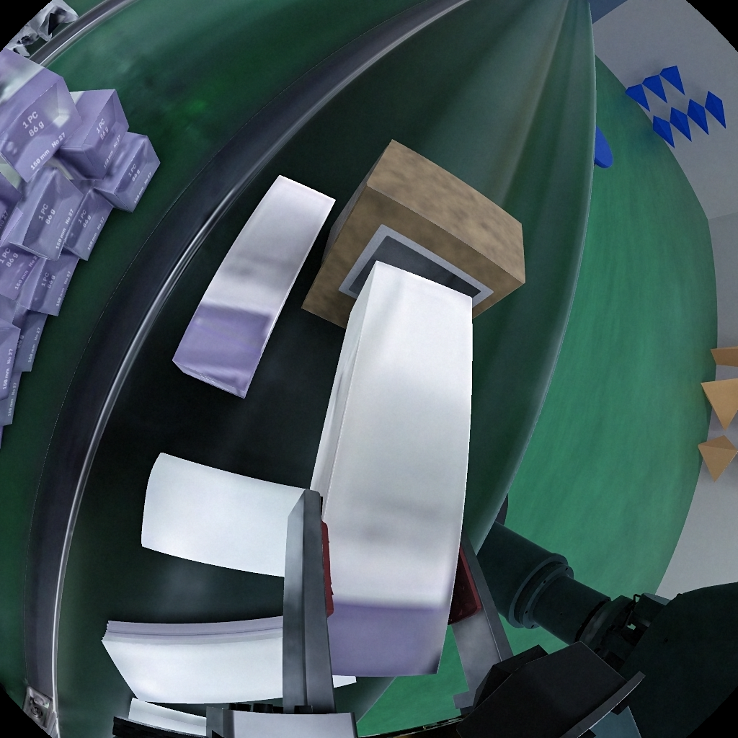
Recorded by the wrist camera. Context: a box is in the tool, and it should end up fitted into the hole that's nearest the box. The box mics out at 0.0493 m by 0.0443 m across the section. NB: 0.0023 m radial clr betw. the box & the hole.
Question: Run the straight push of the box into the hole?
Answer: Not yet. Swing the box's back end 6° left, pivoting on its leading end. Roll it 7° clockwise, as seen from its back end. Shift the box 2 mm to the near side. Then slide it straight in.
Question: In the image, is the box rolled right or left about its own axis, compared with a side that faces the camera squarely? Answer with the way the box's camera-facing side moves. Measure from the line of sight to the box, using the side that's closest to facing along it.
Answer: right
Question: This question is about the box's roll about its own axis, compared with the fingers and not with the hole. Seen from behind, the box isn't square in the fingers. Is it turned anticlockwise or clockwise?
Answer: anticlockwise
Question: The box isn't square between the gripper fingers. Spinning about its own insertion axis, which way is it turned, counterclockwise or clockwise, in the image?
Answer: counterclockwise
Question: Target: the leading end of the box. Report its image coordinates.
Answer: (407, 305)
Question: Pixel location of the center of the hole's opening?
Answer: (411, 289)
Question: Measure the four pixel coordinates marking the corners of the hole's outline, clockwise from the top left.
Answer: (386, 234), (481, 291), (428, 331), (348, 289)
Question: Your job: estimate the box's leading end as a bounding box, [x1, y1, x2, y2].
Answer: [350, 260, 472, 340]
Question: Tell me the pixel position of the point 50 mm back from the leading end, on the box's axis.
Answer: (395, 395)
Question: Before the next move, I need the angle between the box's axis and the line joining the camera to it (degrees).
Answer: 51°
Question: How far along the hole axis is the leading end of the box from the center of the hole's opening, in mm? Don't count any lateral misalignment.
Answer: 9 mm
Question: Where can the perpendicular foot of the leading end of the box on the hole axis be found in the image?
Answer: (407, 302)
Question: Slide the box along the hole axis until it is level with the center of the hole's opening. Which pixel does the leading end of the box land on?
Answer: (411, 292)
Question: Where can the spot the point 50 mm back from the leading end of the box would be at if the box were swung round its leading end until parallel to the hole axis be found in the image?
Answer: (383, 393)
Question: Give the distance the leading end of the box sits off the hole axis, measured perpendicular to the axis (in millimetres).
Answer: 2 mm
